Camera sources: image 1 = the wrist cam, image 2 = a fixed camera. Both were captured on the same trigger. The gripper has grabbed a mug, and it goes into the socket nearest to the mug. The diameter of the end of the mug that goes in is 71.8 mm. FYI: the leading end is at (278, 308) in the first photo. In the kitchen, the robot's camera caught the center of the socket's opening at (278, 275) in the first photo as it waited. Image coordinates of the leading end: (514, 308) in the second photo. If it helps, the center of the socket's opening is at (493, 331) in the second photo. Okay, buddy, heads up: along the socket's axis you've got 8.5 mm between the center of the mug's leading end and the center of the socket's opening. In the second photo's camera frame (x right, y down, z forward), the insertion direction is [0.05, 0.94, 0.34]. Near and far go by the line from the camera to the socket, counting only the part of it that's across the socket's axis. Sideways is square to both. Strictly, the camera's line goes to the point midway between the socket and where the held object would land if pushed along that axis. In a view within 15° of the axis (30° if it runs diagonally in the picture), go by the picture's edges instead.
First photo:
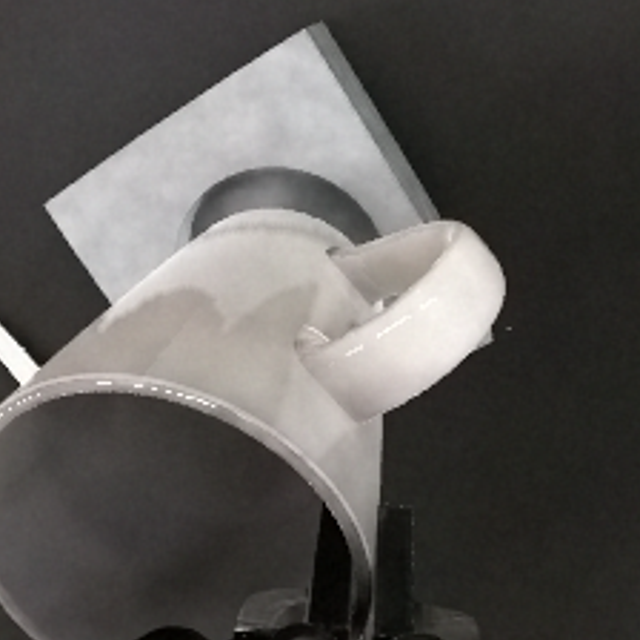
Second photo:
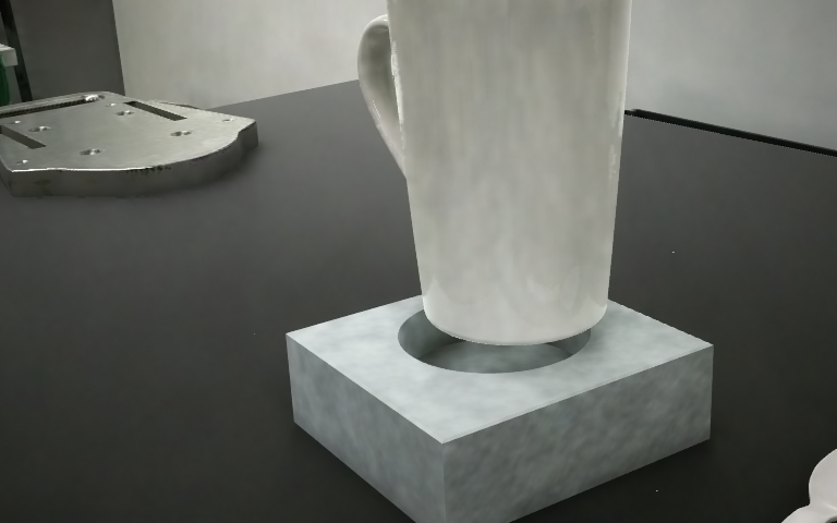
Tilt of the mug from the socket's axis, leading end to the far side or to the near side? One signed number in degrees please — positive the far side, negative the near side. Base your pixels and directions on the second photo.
1

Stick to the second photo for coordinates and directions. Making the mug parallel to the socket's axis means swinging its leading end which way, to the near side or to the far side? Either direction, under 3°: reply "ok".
ok

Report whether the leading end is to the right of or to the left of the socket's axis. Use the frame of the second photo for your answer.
Right

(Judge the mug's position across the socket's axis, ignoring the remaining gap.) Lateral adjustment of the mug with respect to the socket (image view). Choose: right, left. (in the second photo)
Left

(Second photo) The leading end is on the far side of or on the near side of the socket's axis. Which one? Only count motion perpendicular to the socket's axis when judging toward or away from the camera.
Far side

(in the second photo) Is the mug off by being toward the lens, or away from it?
Away from the lens, 2 mm.

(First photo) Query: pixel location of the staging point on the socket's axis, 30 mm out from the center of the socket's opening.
(260, 311)

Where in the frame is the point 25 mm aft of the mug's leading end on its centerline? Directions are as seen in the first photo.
(261, 341)

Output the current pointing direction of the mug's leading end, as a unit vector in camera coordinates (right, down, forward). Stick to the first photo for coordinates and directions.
[0.08, -0.38, 0.92]

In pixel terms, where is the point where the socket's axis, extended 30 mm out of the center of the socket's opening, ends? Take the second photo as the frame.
(491, 257)

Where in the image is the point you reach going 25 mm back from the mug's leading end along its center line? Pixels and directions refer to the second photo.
(513, 246)

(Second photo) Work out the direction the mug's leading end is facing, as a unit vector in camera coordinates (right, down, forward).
[0.05, 0.93, 0.36]

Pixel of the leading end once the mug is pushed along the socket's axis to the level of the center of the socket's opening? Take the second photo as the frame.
(515, 328)

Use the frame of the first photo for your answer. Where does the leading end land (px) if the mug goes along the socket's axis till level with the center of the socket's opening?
(282, 298)

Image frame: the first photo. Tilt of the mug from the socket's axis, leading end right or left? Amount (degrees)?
Right, 1°

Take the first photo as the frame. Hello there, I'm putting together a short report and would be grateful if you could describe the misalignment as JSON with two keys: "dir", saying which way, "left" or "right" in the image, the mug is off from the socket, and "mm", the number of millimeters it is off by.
{"dir": "right", "mm": 5}

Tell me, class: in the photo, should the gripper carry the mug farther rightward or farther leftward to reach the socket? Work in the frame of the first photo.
It should carry it farther leftward.
